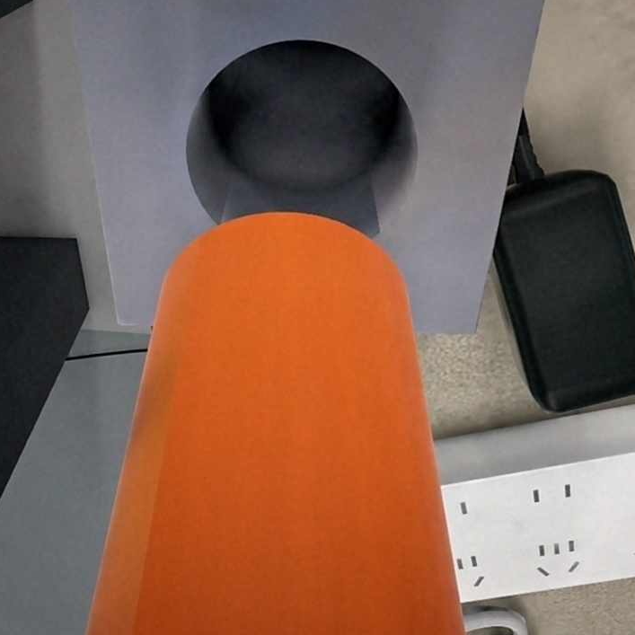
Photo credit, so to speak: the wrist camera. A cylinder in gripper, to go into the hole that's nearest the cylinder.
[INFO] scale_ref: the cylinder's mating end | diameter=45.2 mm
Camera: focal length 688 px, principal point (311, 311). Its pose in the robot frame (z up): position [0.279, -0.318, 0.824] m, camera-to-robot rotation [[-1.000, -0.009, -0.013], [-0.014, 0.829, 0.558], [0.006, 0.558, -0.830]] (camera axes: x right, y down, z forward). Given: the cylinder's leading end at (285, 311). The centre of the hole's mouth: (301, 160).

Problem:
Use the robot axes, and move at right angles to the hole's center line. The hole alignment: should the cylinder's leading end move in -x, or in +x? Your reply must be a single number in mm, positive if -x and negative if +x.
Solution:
+3

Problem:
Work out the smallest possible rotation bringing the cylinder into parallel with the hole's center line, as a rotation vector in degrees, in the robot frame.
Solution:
[9, 1, 0]

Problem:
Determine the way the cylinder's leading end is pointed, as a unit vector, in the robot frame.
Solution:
[0.01, -0.16, -0.99]

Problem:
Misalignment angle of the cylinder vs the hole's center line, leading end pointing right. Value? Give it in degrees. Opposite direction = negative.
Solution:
-1

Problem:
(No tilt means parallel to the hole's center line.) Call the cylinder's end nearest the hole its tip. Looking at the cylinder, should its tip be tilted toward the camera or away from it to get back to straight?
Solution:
away

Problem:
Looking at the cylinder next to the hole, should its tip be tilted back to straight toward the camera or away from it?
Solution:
Its tip should be tilted back away from the camera.

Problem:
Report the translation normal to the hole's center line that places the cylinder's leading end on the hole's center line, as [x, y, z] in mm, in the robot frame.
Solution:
[-2.8, -15.5, 0.0]

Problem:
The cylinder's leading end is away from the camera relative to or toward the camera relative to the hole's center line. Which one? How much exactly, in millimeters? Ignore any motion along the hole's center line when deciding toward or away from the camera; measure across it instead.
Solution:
Away, 16 mm

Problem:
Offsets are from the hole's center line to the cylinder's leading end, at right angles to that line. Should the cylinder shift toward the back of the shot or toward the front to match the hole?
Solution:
Toward the front
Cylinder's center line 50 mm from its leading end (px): (279, 571)
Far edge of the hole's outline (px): (298, 261)
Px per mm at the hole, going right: 4.7

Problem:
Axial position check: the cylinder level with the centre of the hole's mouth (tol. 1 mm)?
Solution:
No
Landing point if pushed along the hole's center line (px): (289, 225)
